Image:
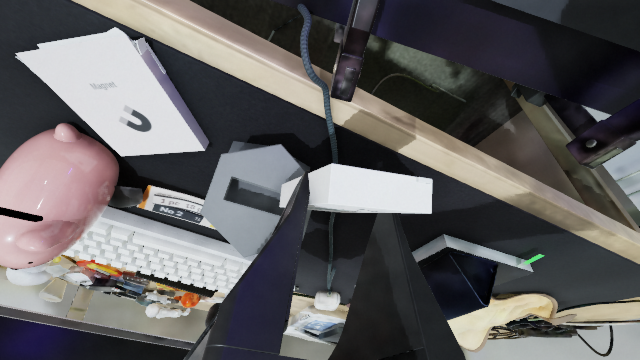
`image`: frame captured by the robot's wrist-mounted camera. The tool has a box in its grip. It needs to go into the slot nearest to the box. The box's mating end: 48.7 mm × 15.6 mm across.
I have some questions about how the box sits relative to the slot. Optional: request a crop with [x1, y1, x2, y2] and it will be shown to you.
[150, 80, 400, 330]
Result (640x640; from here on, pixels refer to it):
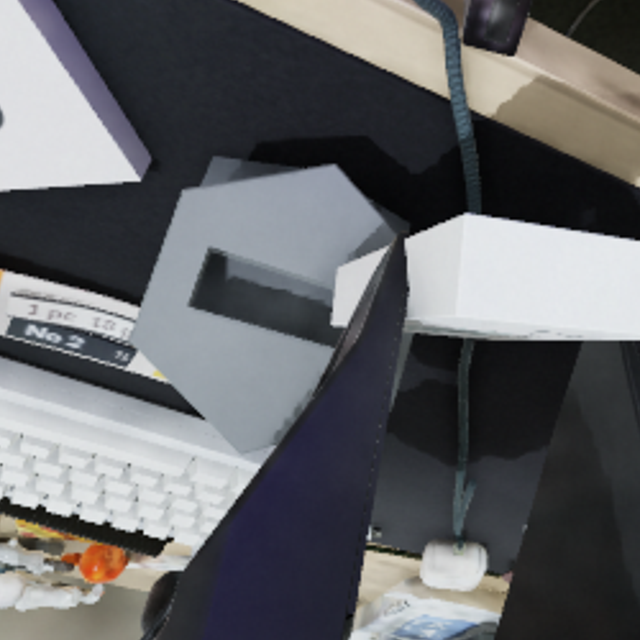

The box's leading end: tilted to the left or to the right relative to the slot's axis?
left

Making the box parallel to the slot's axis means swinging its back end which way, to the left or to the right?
left

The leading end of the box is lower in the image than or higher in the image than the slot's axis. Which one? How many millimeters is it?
0.3 mm lower

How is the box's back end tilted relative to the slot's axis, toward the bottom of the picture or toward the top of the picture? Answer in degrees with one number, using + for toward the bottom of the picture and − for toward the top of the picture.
-1.7

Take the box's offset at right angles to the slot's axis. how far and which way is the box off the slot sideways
35.0 mm right

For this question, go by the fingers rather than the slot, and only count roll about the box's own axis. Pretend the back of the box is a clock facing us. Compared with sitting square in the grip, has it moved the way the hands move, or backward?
It has moved backward, 12.4°.

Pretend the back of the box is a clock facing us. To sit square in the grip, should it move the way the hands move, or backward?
It should move the way the hands move, 12.4°.

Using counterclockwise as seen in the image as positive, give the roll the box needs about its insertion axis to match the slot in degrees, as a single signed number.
-11.2

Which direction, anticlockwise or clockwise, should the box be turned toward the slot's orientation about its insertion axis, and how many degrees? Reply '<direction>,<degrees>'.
clockwise,11.2
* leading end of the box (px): (420, 305)
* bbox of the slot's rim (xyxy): [187, 246, 385, 358]
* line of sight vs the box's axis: 19.5 degrees
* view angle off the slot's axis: 4.7 degrees
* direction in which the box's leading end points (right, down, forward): [-0.35, 0.11, 0.93]

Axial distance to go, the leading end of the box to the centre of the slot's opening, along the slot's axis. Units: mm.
Hard to tell from nearly end-on: probably 0 to 15 mm. A side view would settle it.
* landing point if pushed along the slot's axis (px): (415, 305)
